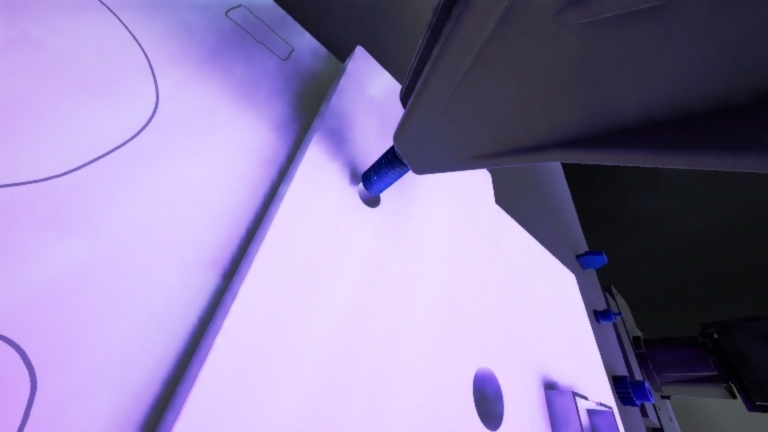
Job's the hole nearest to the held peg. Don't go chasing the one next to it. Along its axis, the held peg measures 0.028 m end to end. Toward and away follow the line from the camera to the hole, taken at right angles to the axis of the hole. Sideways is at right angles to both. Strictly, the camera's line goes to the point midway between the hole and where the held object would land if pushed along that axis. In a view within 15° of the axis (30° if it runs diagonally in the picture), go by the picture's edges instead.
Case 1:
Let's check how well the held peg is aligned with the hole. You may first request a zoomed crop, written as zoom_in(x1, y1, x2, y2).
zoom_in(320, 130, 420, 230)
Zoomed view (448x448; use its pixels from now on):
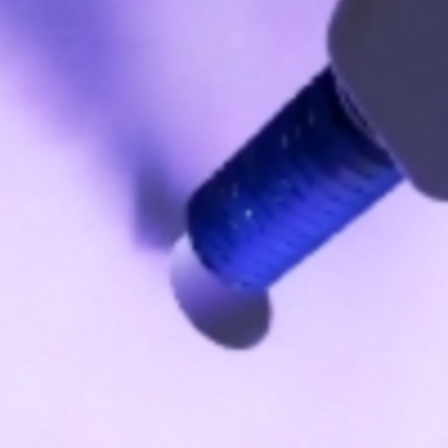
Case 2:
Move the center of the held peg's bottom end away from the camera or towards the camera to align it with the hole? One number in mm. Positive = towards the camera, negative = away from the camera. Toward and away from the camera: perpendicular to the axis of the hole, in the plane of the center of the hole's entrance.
-2.3
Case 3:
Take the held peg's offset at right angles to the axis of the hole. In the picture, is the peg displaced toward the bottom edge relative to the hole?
No
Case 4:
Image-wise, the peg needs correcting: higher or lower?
Lower
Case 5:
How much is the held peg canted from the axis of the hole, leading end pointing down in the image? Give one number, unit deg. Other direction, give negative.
3.2
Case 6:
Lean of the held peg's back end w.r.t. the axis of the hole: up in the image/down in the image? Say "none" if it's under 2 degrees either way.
Up
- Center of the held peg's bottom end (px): (231, 240)
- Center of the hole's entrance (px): (222, 289)
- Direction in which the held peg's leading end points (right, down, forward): [-0.59, 0.40, 0.69]
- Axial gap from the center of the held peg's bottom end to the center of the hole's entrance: 5.2 mm
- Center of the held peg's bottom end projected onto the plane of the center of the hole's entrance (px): (184, 275)
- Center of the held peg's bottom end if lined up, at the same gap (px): (270, 255)
